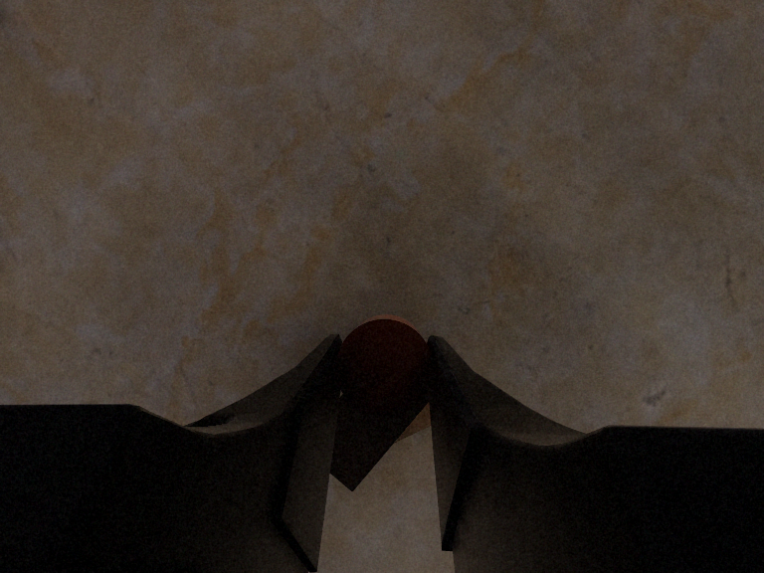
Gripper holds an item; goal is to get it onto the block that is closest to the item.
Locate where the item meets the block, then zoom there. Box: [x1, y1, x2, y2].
[180, 50, 640, 510]
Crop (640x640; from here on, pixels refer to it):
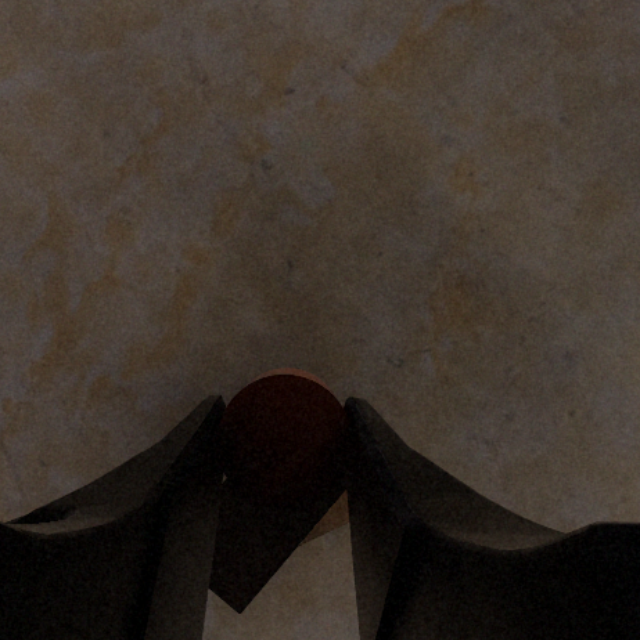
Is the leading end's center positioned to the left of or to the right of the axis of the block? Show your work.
Leading end at (286, 422), block at (264, 510)
Gap along the axis ≈ 19.4 mm
Pushed straight on, it lands at (289, 410)
Its miss has a component of 25.4 px to the right
Scale that way ≈ 3.3 px/mm
Offset = 25.4 / 3.3 = 7.7 mm
So: Right
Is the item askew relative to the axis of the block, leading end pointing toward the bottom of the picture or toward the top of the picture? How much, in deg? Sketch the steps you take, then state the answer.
Leading end at (286, 422)
20 mm back along its center line: (285, 435)
If it were straight, that would be at (283, 438)
The difference has a component of 3.4 px toward the top of the picture
At about 4.25 px/mm, that's 3.4 / 4.25 = 0.8 mm
Its tail end leans asin(0.8 / 20) = 2° that way, so its leading end points toward the bottom of the picture
So: Down, 2°
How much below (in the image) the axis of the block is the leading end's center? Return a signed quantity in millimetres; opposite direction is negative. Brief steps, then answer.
Leading end at (286, 422), block at (264, 510)
Gap along the axis ≈ 19.4 mm
Pushed straight on, it lands at (289, 410)
Its miss has a component of 99.4 px toward the top of the picture
Scale that way ≈ 3.28 px/mm
Offset = 99.4 / 3.28 = 30.3 mm
So: -30.3
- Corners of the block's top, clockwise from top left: (289, 402), (367, 466), (239, 616), (164, 552)
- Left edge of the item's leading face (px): (231, 422)
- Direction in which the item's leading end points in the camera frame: [0.03, 0.01, 1.00]
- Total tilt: 3°
